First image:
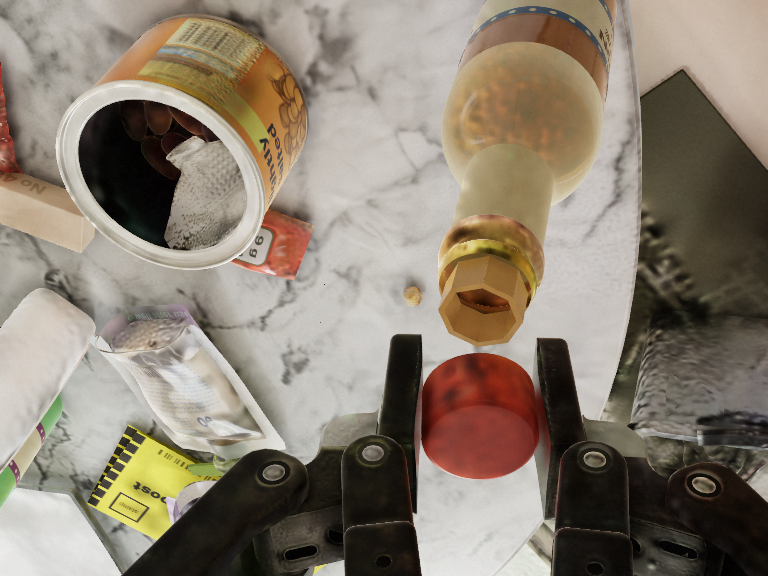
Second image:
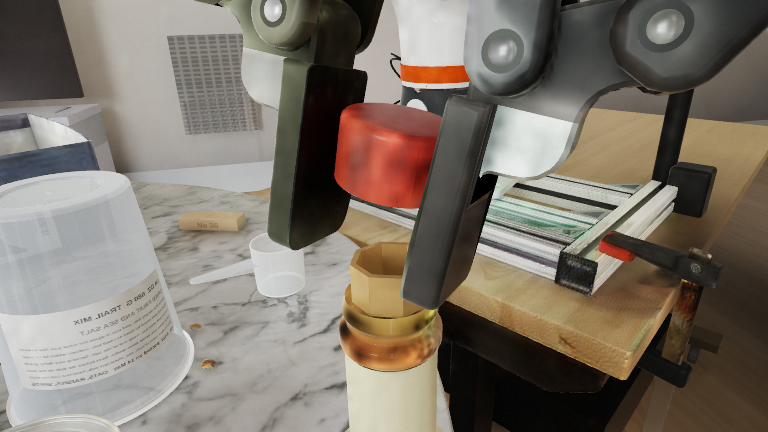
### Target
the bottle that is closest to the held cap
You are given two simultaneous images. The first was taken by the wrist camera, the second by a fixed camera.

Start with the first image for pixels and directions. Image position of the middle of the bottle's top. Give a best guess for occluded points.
(480, 315)
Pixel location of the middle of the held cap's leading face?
(478, 394)
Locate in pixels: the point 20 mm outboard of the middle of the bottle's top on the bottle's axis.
(465, 376)
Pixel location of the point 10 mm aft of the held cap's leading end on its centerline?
(480, 428)
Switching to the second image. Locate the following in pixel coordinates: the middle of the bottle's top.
(390, 258)
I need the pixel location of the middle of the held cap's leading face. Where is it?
(391, 182)
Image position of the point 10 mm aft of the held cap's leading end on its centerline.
(400, 137)
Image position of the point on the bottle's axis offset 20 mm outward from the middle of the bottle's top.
(388, 178)
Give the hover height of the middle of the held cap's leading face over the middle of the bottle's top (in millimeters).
20.7 mm
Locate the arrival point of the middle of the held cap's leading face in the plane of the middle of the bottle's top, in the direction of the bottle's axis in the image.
(393, 268)
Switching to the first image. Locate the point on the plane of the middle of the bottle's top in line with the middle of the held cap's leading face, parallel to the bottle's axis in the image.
(491, 330)
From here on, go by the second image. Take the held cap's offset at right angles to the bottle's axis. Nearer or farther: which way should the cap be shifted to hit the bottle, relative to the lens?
Farther
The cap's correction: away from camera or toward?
Away from the camera.
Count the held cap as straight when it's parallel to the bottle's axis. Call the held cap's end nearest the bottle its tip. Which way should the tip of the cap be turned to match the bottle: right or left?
Right
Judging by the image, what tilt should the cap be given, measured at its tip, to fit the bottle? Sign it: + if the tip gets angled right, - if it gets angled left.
11.0°
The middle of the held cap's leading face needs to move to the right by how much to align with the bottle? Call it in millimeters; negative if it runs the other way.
-0.6
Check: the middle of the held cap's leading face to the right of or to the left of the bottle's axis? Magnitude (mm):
Right, 0.6 mm
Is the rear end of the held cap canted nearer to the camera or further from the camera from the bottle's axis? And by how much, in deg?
Nearer, 4.2 degrees
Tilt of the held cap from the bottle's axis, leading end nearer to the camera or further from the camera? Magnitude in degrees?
Further, 4.2 degrees
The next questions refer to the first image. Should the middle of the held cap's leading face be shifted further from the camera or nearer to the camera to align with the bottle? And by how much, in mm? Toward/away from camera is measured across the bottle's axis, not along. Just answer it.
Nearer, 3.7 mm
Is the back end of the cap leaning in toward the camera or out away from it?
toward
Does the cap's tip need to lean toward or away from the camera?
It needs to lean toward the camera.
